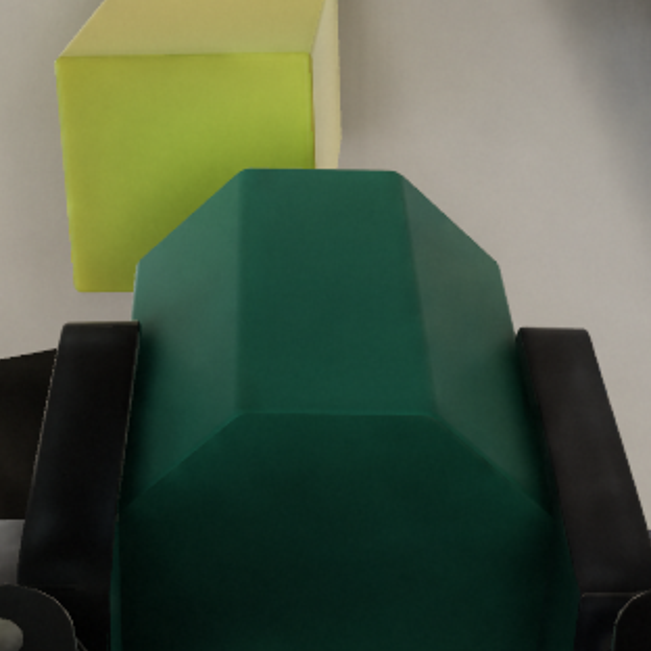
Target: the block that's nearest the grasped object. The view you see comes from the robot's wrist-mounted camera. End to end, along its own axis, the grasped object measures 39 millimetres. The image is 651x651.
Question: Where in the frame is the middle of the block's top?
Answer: [188, 177]
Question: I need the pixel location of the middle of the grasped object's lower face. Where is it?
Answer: [318, 324]
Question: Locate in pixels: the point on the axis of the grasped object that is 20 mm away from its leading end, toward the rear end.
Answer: [325, 446]
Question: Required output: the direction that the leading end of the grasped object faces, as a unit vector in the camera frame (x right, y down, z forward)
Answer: [-0.02, -0.51, 0.86]
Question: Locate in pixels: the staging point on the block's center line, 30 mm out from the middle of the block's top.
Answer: [149, 273]
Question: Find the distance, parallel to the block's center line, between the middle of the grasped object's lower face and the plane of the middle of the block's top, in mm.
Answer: 22.5 mm
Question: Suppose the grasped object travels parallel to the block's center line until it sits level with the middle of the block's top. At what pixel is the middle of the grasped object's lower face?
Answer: [329, 247]
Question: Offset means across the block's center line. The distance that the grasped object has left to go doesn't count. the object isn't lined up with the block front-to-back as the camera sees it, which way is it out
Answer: back, away from the camera
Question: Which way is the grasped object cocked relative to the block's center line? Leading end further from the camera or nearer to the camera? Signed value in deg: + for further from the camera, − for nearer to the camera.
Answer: -10
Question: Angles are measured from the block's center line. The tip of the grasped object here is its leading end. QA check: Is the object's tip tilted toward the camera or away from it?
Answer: The tip is tilted 10° toward the camera.
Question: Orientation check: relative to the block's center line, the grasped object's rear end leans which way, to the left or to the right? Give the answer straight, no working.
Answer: Right
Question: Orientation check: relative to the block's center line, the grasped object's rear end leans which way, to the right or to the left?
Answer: Right
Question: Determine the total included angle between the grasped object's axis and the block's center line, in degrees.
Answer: 13
